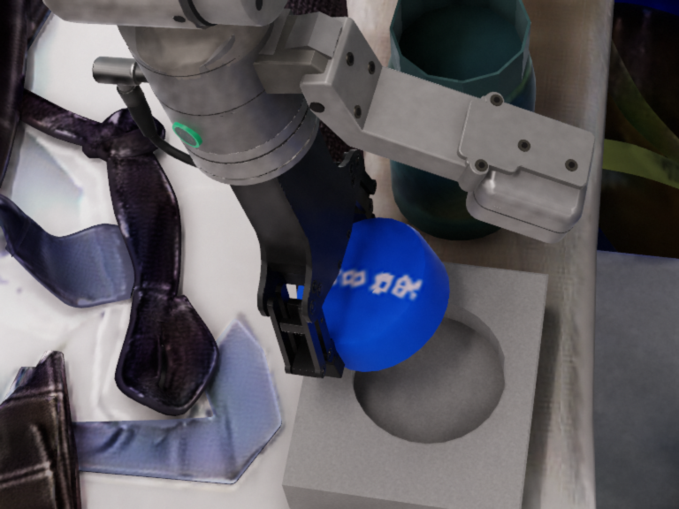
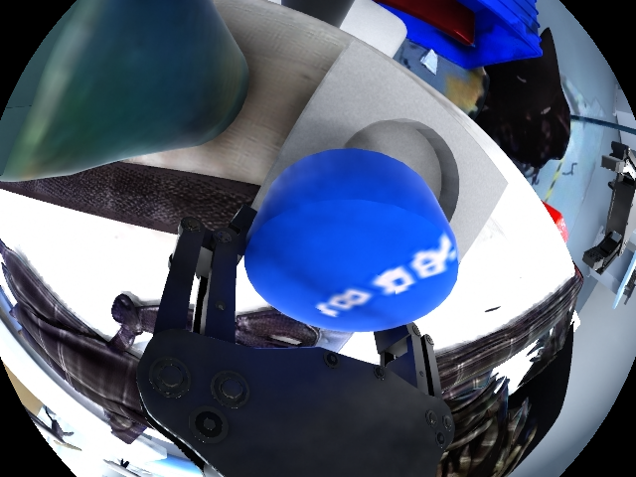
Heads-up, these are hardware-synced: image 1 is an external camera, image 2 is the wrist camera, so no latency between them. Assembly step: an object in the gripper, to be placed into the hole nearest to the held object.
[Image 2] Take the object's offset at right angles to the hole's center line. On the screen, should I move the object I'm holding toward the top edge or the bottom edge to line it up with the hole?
top
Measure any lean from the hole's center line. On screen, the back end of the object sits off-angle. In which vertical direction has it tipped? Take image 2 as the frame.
Down
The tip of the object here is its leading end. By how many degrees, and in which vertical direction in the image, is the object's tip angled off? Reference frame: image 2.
19.9° up
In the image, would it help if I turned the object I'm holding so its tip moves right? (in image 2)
No
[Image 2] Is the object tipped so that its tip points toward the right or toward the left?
Its tip points toward the right.
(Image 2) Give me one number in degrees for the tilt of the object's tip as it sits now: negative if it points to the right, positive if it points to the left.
-14.2°
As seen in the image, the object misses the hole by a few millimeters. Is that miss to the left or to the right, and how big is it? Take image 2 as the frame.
To the left, 32.2 mm
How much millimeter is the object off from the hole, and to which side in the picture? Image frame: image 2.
32.2 mm to the left
